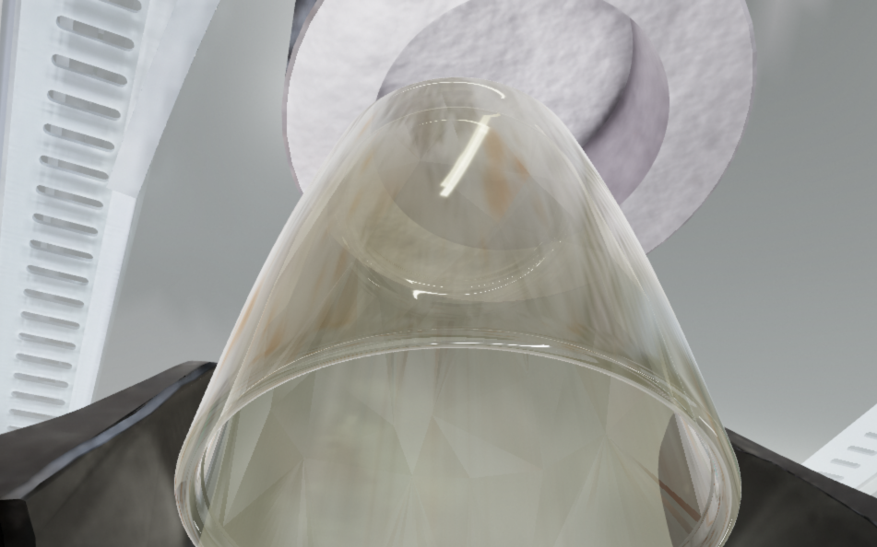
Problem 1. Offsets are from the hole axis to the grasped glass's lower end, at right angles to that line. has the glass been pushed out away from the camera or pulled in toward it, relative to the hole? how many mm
pulled in toward the camera, 5 mm
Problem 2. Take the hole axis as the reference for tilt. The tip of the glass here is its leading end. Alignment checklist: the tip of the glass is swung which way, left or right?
right
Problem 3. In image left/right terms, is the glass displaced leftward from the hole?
Yes
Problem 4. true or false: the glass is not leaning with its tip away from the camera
false
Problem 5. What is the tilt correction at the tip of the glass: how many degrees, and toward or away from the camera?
2° toward the camera
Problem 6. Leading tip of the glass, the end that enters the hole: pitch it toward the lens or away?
Toward the lens
